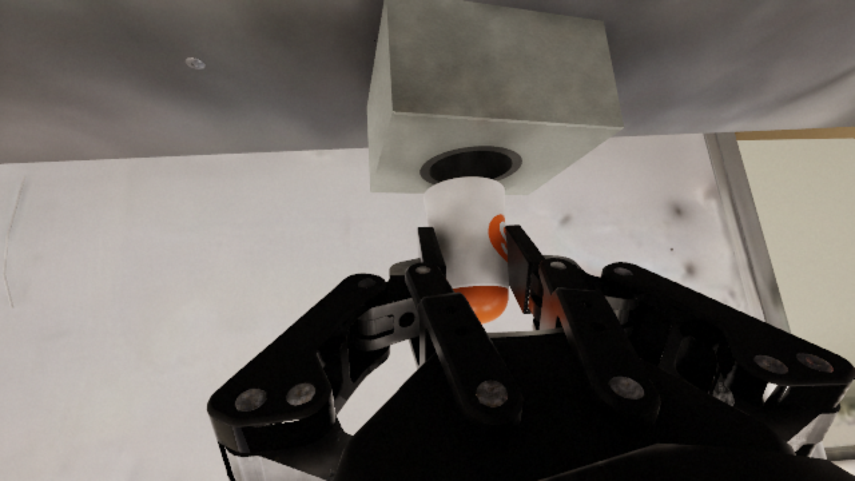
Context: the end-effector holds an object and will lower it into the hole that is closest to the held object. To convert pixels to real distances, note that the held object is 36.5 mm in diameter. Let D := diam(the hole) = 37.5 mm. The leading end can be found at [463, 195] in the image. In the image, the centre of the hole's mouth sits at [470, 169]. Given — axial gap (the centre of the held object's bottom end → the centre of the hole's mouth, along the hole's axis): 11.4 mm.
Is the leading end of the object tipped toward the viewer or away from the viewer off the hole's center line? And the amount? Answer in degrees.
Away, 5 degrees
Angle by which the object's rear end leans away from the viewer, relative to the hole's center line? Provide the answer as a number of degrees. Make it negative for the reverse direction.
-5
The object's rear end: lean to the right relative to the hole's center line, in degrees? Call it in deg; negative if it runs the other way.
0
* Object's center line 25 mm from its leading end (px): [468, 248]
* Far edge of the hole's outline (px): [471, 183]
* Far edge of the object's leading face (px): [465, 210]
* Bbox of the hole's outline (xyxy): [429, 150, 512, 184]
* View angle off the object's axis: 66 degrees
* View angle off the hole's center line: 68 degrees
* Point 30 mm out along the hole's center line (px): [476, 233]
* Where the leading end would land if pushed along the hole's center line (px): [461, 171]
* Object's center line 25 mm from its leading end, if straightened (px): [468, 249]
